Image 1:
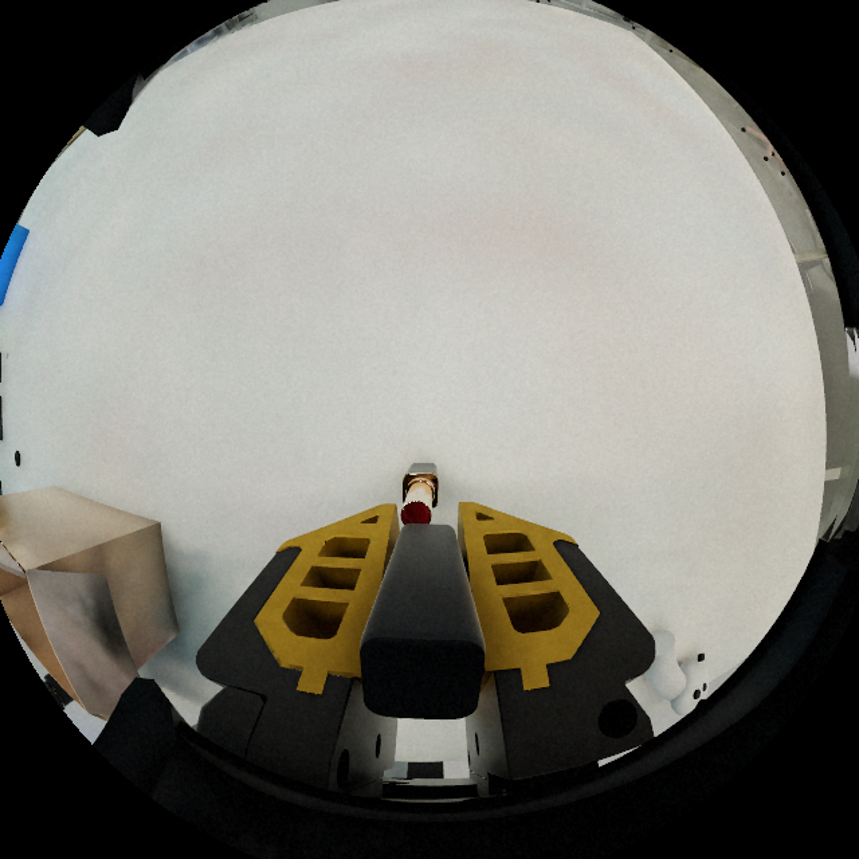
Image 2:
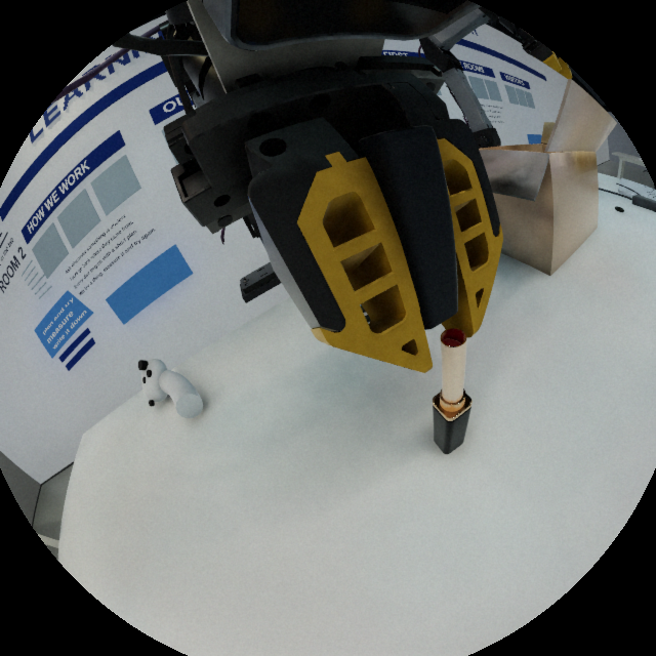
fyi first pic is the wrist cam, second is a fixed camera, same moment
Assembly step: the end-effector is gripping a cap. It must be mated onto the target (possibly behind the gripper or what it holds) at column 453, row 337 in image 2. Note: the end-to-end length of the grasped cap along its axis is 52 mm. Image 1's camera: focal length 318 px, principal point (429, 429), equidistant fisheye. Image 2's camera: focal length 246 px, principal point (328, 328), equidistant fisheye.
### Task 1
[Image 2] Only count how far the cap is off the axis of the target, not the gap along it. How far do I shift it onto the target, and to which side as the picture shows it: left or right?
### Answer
7.1 mm to the right
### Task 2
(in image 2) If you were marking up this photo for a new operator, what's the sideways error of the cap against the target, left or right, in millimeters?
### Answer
Left, 7.1 mm
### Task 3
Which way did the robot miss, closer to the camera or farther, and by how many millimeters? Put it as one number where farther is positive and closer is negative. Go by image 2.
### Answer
+3.2 mm
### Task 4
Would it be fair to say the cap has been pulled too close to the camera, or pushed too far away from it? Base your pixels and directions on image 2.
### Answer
pushed
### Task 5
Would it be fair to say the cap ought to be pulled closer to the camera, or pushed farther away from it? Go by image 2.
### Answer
pulled
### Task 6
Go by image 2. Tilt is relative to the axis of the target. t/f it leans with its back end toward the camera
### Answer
true
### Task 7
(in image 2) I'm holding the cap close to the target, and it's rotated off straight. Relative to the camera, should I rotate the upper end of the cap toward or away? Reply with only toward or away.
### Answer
away
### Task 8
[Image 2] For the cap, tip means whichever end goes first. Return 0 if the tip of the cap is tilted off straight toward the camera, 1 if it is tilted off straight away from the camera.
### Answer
1
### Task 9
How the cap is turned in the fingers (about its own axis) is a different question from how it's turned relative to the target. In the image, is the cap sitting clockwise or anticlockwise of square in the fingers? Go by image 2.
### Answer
clockwise
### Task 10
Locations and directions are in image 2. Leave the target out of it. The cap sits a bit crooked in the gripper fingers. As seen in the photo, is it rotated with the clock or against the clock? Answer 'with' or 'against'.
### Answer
with
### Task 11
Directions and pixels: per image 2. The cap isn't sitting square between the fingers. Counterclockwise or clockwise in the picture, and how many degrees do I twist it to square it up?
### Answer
Counterclockwise, 3°
